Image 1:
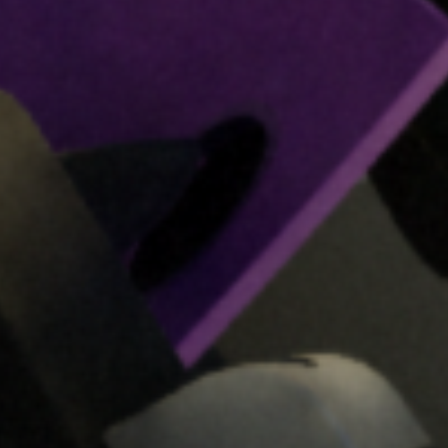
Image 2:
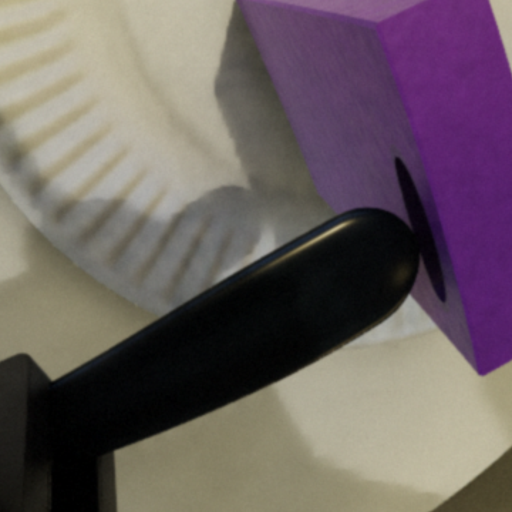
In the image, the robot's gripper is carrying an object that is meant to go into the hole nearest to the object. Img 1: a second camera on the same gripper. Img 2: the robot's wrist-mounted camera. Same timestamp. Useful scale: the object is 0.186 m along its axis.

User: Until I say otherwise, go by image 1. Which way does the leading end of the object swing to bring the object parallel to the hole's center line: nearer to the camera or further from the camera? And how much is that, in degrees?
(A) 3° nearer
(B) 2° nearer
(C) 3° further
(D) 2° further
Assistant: D

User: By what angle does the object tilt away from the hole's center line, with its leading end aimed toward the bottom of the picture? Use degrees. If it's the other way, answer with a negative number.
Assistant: -4

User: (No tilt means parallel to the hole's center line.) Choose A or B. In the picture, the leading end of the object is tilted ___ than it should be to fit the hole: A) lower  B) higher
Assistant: B

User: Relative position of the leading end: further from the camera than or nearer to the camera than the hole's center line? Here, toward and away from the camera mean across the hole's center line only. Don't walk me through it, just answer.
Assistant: further

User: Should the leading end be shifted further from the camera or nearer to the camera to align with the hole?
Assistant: nearer

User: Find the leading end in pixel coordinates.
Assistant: [160, 207]

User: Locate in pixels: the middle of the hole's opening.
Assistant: [179, 210]

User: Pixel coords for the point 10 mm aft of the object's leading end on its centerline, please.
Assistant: [129, 213]

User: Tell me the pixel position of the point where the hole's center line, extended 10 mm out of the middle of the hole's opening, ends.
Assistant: [152, 209]

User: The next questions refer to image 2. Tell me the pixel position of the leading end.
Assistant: [414, 237]

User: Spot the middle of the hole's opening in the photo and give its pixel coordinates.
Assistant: [422, 233]

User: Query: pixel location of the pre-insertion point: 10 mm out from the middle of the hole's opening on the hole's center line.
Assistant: [363, 263]

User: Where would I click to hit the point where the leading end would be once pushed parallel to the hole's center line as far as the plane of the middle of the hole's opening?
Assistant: [419, 234]

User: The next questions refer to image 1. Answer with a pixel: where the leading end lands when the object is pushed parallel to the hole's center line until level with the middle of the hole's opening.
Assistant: [162, 207]

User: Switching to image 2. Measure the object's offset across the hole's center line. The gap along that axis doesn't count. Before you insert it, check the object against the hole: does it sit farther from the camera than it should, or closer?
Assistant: Farther

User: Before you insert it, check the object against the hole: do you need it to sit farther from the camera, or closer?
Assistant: Closer
